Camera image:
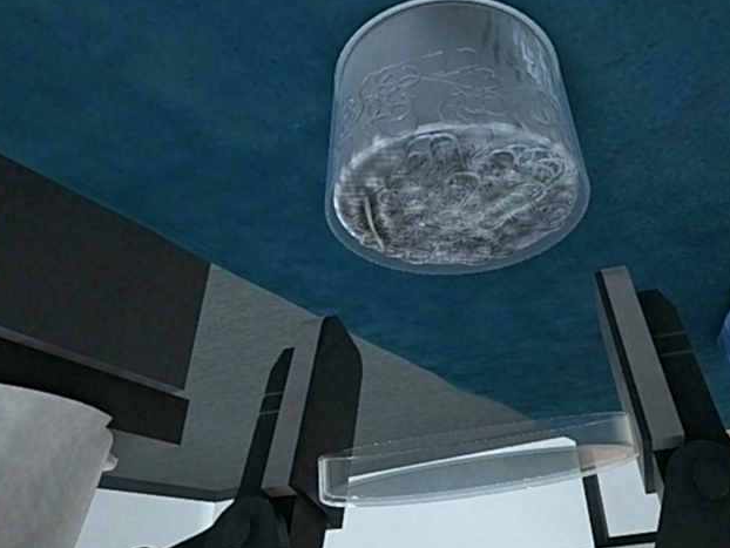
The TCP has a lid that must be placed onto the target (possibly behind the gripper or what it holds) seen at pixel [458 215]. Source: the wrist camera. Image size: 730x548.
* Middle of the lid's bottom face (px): [475, 433]
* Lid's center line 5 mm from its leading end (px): [479, 461]
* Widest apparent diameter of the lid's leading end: 315 px
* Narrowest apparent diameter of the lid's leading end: 15 px
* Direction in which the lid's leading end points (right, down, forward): [-0.13, -0.92, 0.37]
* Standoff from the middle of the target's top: 42 mm
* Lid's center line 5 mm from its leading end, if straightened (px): [477, 461]
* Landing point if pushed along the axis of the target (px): [459, 245]
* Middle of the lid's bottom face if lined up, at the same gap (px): [476, 414]

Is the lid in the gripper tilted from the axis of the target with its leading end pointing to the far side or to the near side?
Near side

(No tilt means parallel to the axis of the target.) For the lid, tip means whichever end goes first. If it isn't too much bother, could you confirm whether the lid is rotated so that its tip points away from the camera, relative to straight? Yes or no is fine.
No

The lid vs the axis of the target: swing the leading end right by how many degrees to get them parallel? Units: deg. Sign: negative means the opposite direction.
3

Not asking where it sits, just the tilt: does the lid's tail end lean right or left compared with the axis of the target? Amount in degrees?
Right, 3°

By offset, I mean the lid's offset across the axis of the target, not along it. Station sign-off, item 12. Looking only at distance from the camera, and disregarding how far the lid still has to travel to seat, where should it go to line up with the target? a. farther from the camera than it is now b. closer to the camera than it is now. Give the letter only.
b

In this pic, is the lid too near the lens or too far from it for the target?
Too far
